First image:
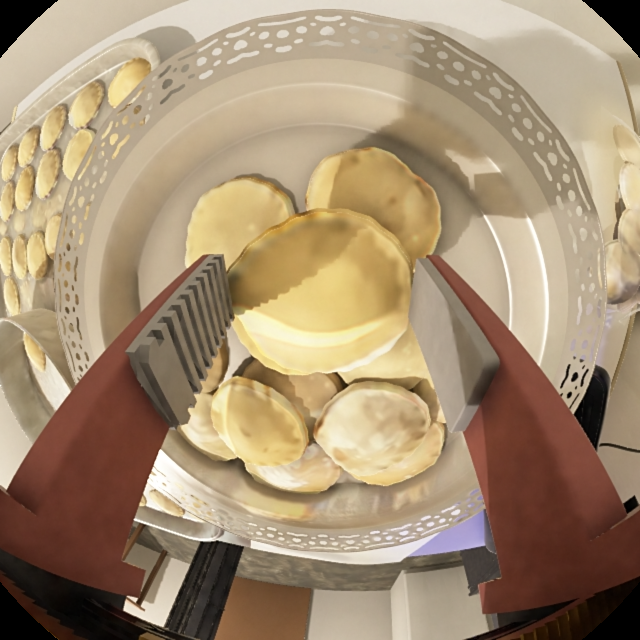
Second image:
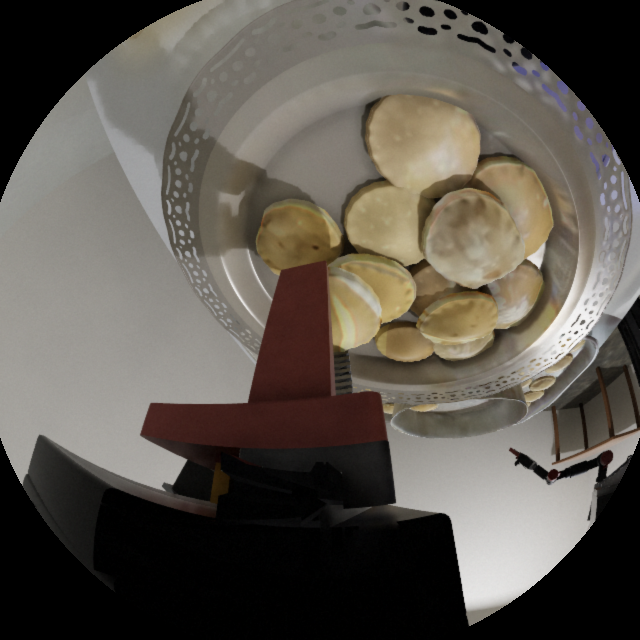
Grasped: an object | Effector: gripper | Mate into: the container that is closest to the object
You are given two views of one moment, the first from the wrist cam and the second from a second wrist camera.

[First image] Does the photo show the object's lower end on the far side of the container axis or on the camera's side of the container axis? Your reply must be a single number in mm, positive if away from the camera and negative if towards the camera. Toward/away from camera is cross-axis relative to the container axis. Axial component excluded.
-23.0
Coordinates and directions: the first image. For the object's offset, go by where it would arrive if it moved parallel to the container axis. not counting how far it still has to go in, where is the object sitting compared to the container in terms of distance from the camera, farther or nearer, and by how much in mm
nearer, 23.0 mm
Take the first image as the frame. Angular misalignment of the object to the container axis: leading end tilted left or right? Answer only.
Left
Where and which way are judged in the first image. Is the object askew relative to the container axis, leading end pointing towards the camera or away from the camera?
Towards
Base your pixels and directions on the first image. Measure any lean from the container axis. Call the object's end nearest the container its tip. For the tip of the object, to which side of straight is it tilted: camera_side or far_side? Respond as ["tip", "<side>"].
["tip", "camera_side"]
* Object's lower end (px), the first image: [319, 298]
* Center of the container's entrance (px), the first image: [307, 342]
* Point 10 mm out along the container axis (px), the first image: [303, 353]
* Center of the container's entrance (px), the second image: [381, 296]
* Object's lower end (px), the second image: [332, 315]
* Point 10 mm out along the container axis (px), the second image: [379, 309]
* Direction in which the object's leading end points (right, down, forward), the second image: [0.18, -0.72, 0.67]
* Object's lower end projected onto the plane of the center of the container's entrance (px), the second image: [340, 287]
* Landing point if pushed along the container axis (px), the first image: [324, 285]
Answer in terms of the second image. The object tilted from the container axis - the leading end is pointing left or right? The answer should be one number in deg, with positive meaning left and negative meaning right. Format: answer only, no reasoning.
+4
